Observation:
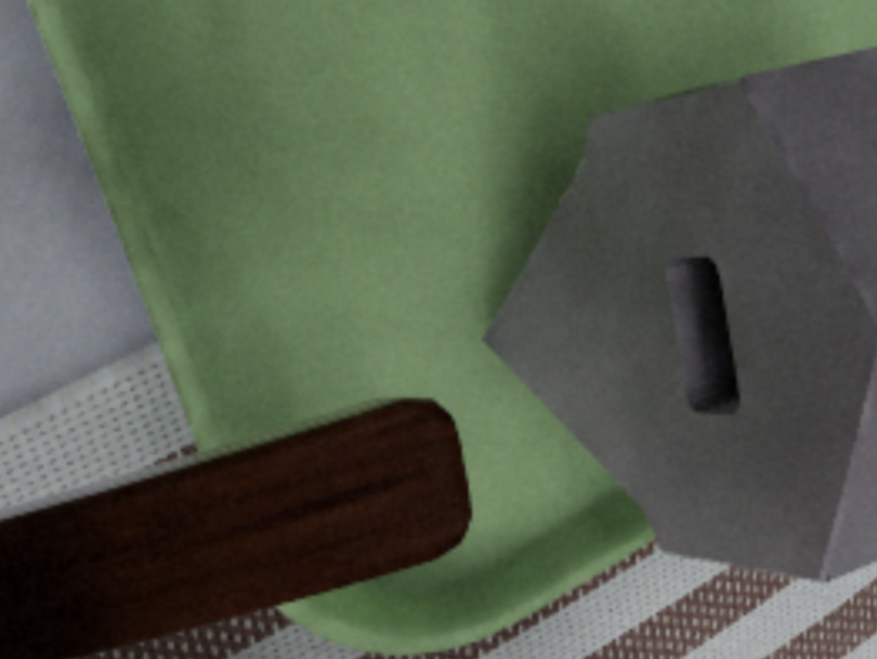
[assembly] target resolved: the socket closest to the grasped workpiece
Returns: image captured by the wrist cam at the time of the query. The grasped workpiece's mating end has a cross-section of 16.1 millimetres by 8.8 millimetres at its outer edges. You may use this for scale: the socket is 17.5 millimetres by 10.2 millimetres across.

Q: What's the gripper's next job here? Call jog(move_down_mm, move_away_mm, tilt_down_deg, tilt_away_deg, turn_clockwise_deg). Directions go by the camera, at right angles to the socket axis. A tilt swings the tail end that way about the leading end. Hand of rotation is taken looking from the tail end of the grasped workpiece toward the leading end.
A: jog(-5.4, 5.8, -1, 0, 0)
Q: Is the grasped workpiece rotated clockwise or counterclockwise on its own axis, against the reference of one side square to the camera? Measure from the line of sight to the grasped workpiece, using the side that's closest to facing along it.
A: clockwise
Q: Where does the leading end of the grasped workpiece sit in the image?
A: [450, 464]
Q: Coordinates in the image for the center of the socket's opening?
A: [702, 336]
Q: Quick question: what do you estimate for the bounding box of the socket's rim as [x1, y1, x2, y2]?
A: [666, 256, 739, 414]
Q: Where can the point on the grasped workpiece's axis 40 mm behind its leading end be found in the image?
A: [66, 574]
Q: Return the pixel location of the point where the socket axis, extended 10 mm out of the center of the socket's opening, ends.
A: [632, 357]
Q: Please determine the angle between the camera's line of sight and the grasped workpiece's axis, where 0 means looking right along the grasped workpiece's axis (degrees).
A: 64°
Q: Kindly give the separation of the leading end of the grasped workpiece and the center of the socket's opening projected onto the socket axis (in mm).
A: 37.8 mm
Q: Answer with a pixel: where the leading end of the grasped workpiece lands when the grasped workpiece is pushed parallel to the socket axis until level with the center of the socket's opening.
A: [744, 375]
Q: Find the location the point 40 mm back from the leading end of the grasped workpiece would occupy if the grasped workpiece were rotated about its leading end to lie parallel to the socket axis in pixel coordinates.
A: [65, 565]
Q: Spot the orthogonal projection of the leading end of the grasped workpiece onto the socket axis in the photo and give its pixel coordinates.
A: [412, 418]
